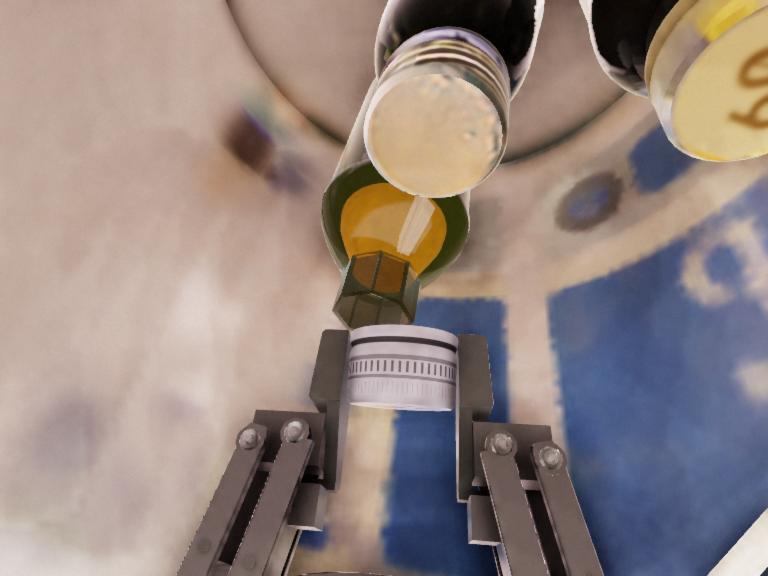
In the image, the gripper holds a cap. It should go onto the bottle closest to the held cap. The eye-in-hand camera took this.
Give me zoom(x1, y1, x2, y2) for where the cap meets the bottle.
zoom(260, 200, 500, 440)
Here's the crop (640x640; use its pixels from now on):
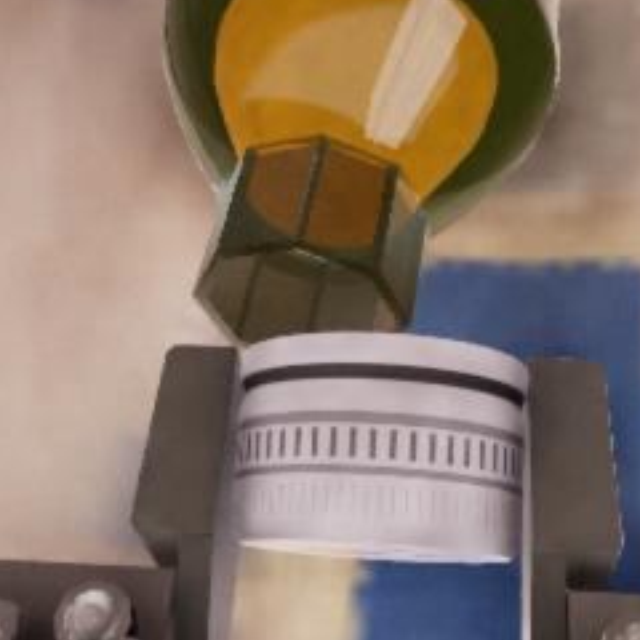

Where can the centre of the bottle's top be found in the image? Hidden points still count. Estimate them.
x=300, y=310

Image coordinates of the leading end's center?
x=383, y=366

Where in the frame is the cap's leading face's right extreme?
x=524, y=376

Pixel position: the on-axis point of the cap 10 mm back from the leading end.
x=379, y=464

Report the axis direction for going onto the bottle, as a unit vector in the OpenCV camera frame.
[0.18, -0.76, 0.62]

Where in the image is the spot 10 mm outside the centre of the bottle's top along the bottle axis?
x=281, y=389

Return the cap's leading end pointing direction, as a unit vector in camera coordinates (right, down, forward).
[0.06, -0.95, 0.32]

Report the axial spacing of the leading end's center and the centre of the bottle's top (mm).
5.4

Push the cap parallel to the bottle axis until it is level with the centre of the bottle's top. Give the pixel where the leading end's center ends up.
x=391, y=324

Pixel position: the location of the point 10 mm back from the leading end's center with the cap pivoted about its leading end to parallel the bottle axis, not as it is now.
x=368, y=452

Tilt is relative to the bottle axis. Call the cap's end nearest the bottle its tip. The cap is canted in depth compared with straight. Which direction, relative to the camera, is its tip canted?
Toward the camera

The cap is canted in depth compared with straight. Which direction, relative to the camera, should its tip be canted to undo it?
Away from the camera

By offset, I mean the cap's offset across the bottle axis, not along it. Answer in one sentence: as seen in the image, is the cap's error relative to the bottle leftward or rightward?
Its error is rightward.

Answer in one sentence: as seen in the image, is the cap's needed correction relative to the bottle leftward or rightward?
Its needed correction is leftward.

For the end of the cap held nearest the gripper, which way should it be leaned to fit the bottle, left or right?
left

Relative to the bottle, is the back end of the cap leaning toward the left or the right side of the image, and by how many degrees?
Toward the right side, 8 degrees

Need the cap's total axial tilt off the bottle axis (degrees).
21
